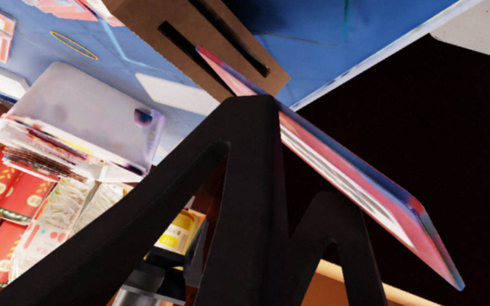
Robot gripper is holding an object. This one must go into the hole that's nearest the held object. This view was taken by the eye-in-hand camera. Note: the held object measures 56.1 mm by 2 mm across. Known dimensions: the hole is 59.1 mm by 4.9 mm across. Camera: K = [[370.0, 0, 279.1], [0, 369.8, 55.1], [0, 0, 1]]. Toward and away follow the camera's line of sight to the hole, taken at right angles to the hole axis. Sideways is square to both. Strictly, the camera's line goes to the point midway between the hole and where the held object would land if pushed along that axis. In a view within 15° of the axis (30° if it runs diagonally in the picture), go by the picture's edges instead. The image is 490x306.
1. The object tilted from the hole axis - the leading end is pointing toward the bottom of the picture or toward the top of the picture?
down
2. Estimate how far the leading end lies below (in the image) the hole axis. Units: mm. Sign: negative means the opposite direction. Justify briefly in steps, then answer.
Leading end at (237, 92), hole at (208, 66)
Gap along the axis ≈ 28.2 mm
Pushed straight in, it lands at (208, 64)
Its miss has a component of 1.6 px toward the top of the picture
Scale that way ≈ 2.26 px/mm
Offset = 1.6 / 2.26 = 0.7 mm
Final answer: -0.7
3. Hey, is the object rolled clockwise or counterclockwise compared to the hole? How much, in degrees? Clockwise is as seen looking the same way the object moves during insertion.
clockwise, 5°
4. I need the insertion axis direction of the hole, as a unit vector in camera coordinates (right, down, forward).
[-0.54, -0.36, 0.76]
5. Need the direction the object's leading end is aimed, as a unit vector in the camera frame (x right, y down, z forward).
[-0.58, -0.32, 0.75]
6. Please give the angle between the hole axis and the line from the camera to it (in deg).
33°
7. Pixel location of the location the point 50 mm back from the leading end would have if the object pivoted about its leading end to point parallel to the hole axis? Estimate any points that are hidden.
(316, 168)
